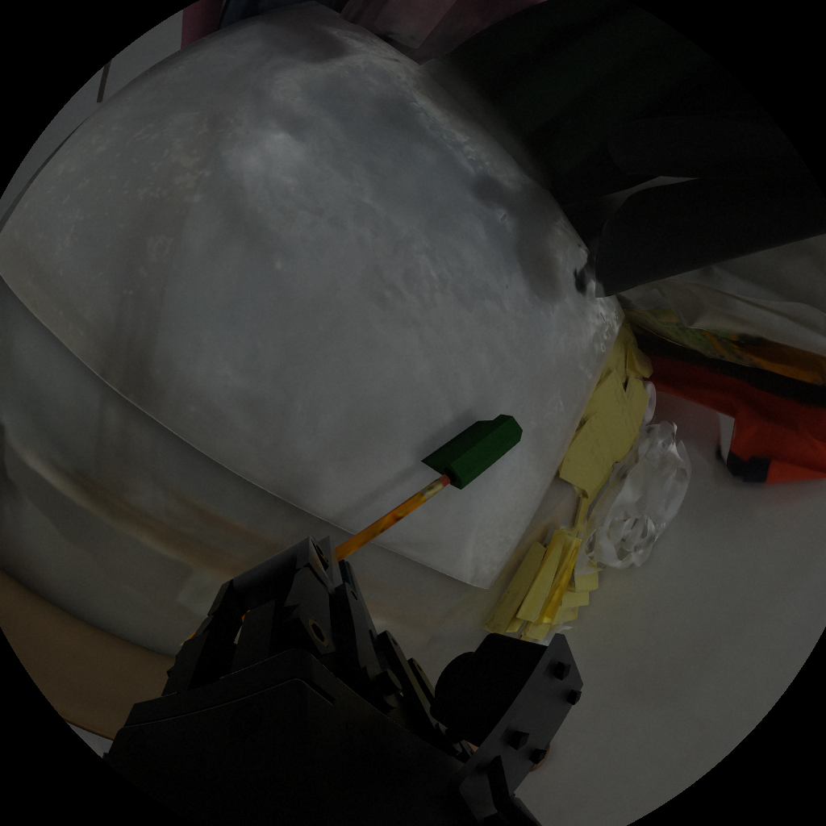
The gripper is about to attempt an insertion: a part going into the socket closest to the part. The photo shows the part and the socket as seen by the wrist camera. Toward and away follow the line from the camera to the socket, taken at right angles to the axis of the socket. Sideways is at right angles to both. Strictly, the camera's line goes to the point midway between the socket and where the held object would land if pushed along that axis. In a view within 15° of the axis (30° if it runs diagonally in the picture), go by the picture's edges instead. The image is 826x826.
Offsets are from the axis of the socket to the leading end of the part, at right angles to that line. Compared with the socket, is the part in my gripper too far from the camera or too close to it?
It's too far from the camera.
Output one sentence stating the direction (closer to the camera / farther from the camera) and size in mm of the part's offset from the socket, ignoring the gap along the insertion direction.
The part is 6.1 mm farther from the camera.
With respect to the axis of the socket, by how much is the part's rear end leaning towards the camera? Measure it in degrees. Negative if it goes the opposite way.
+1
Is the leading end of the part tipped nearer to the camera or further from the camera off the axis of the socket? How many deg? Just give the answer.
Further, 1°
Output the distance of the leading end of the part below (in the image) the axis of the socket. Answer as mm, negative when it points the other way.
+0.5
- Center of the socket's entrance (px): x=450, y=474
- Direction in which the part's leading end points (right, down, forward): [0.79, -0.48, 0.39]
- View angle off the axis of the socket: 69°
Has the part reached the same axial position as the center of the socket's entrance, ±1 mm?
Yes
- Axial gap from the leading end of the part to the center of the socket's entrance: 0.2 mm
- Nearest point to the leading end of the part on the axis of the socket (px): x=450, y=475
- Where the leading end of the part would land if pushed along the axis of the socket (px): x=447, y=477
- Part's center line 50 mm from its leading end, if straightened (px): x=378, y=528
